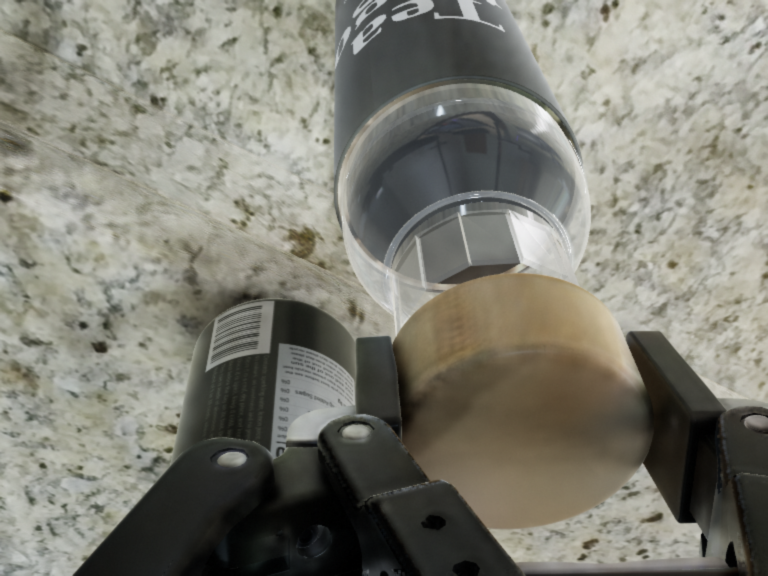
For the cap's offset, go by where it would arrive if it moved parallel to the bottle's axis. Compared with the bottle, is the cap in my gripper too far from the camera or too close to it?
It's too close to the camera.
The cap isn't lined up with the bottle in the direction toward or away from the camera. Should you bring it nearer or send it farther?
Farther
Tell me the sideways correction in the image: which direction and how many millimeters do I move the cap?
Left, 1 mm
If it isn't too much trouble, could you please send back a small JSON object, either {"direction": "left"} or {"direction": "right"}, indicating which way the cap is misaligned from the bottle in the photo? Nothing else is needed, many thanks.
{"direction": "right"}
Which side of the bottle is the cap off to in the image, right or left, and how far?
Right, 1 mm
